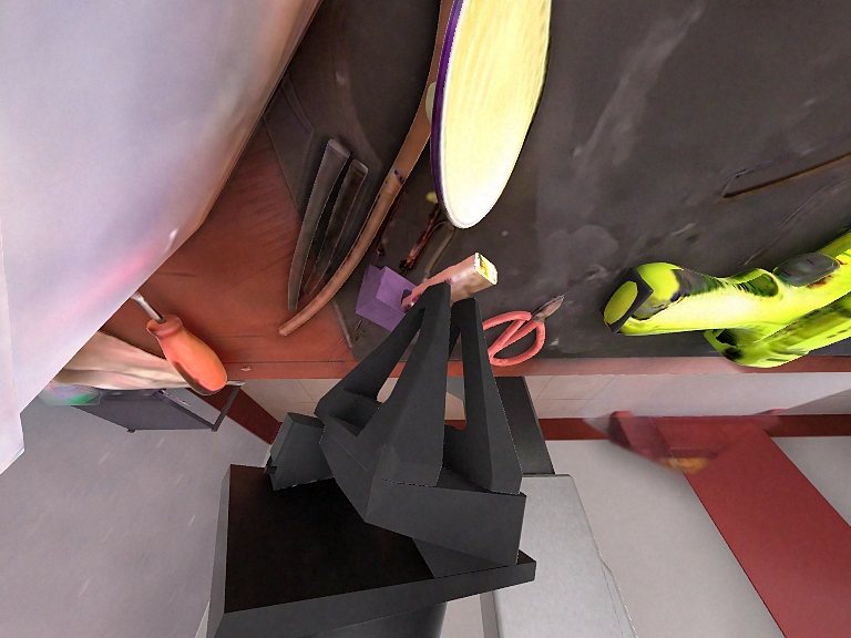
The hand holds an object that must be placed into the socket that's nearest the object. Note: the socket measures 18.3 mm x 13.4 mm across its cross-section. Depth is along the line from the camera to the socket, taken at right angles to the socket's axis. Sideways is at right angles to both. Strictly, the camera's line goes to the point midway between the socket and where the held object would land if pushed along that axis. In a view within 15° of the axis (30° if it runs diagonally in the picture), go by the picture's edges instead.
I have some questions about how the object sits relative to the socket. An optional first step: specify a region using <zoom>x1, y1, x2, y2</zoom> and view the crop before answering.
<zoom>360, 250, 480, 370</zoom>
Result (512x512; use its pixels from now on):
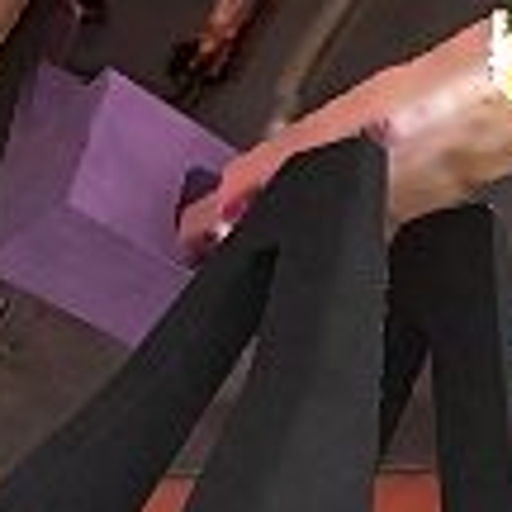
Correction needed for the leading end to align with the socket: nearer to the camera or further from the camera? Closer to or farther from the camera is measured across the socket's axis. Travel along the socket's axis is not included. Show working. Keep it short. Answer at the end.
Leading end at (209,246), socket at (228,224)
Gap along the axis ≈ 1.6 mm
Pushed straight in, it lands at (202,250)
Its miss has a component of 35.0 px nearer to the camera
Scale that way ≈ 4.98 px/mm
Offset = 35.0 / 4.98 = 7.0 mm
Answer: further
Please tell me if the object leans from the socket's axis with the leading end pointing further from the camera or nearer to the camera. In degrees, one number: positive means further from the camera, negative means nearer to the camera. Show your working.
Leading end at (209,246)
50 mm back along its center line: (473,107)
If it were straight, that would be at (474,100)
The difference has a component of 4.2 px nearer to the camera
At about 4.95 px/mm, that's 4.2 / 4.95 = 0.8 mm
Its tail end leans asin(0.8 / 50) = 1° that way, so its leading end points further from the camera
Answer: 1
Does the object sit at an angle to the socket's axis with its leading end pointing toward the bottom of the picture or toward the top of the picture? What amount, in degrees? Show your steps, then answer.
Leading end at (209,246)
50 mm back along its center line: (473,107)
If it were straight, that would be at (474,100)
The difference has a component of 6.2 px toward the bottom of the picture
At about 9.06 px/mm, that's 6.2 / 9.06 = 0.7 mm
Its tail end leans asin(0.7 / 50) = 1° that way, so its leading end points toward the top of the picture
Answer: 1° up
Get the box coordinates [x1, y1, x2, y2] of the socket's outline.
[169, 159, 282, 289]
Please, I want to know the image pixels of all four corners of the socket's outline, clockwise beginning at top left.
(190,159), (282,217), (267,289), (169,233)
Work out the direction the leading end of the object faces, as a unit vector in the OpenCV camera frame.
[-0.63, 0.27, 0.73]
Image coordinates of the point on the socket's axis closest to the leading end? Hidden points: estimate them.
(235,221)
